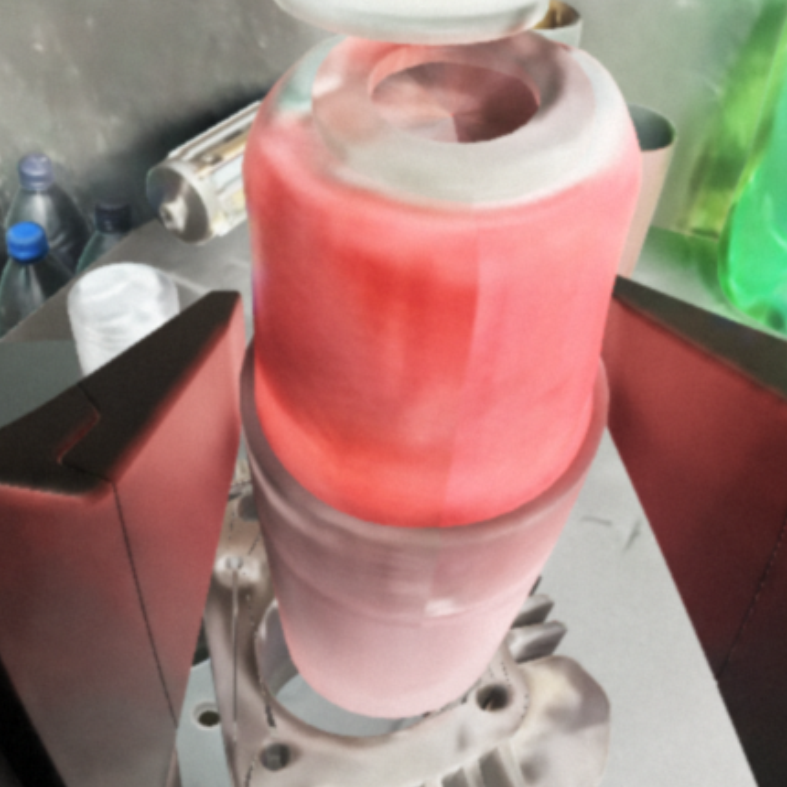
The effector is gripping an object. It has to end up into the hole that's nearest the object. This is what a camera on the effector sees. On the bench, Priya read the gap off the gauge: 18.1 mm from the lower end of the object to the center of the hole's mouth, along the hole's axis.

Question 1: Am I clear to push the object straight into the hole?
Not yet. Swing the object's tail end 6° further from the camera, pivoting on its leading end. Shift the object 5.7 mm to the left. Then push it straight in.
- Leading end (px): (391, 622)
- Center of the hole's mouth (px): (360, 646)
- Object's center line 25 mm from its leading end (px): (397, 583)
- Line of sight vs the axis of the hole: 23°
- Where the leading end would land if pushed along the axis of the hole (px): (384, 651)
